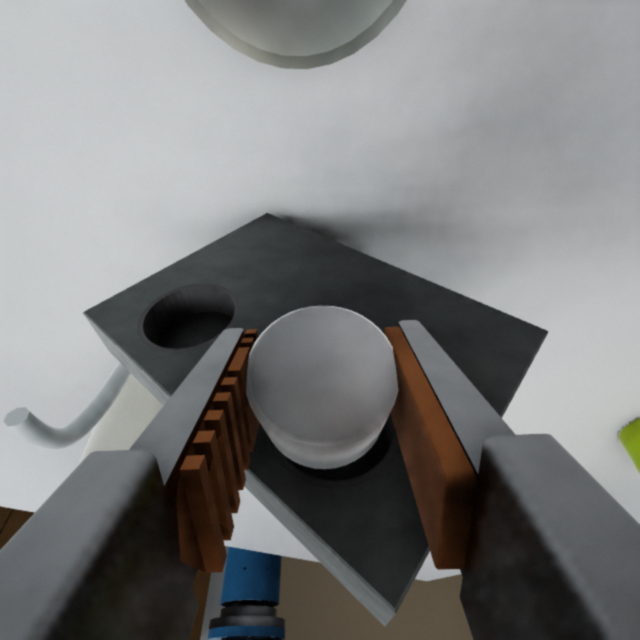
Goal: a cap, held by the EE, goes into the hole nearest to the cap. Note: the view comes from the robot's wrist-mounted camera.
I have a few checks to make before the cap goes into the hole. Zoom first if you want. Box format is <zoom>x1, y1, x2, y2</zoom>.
<zoom>180, 240, 480, 540</zoom>
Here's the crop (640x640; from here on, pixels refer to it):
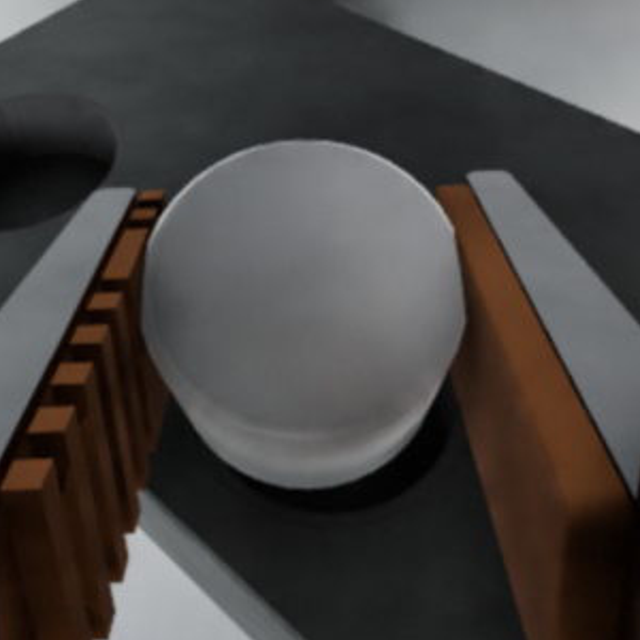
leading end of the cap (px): [306, 347]
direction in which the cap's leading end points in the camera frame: [0.03, 0.52, 0.86]
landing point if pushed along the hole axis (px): [308, 389]
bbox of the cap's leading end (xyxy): [175, 229, 438, 489]
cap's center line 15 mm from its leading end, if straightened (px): [301, 250]

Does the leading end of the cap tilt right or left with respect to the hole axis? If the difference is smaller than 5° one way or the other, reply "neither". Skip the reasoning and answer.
neither

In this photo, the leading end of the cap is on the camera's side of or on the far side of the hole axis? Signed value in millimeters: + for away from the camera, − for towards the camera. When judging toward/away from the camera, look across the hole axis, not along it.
-0.6
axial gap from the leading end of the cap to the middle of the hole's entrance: 8.1 mm

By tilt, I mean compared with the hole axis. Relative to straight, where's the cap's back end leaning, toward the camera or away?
It's leaning toward the camera.

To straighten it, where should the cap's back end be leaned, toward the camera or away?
It should be leaned away from the camera.
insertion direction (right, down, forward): [0.03, 0.71, 0.70]
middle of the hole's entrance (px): [328, 383]
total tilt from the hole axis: 14°
